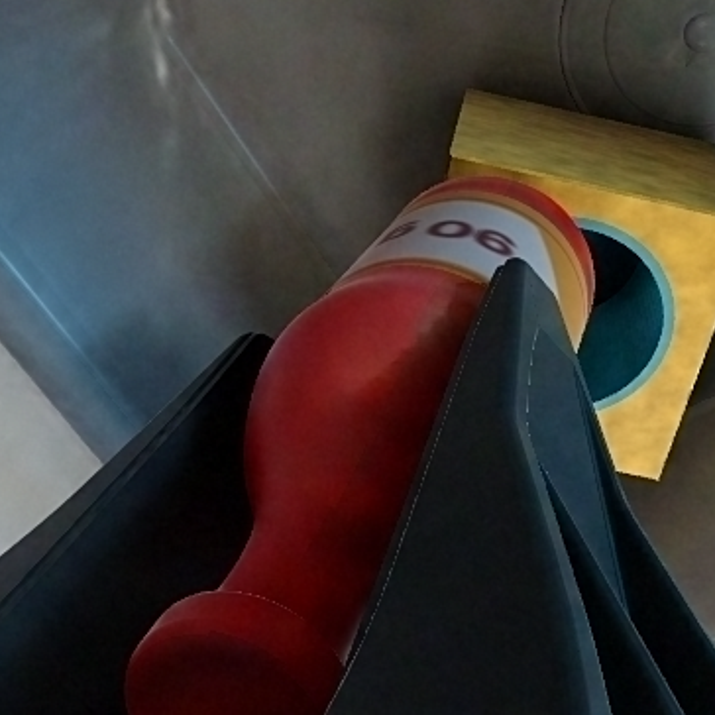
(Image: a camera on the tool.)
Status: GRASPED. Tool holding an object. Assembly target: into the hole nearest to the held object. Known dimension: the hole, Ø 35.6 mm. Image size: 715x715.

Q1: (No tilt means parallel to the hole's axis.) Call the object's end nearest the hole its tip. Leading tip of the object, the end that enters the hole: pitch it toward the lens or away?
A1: Toward the lens
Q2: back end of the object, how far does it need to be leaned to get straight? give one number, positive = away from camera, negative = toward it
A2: +2.9°
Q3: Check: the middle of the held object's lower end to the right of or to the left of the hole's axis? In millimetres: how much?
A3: Left, 12.3 mm
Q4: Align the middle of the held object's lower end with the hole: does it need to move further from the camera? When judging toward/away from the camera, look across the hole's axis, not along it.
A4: Yes
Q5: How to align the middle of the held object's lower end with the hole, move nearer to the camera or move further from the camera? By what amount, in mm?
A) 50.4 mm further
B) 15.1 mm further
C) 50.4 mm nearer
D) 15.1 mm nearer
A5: B
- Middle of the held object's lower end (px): [489, 275]
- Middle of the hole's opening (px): [561, 320]
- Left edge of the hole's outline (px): [461, 317]
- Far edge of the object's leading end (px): [486, 370]
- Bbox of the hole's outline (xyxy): [461, 227, 663, 407]
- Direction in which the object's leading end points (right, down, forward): [0.28, -0.38, 0.88]
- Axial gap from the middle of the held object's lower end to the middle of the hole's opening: 15.5 mm
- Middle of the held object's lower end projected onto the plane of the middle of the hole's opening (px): [493, 240]
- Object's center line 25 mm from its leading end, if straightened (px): [480, 347]
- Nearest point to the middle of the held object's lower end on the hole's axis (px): [562, 361]
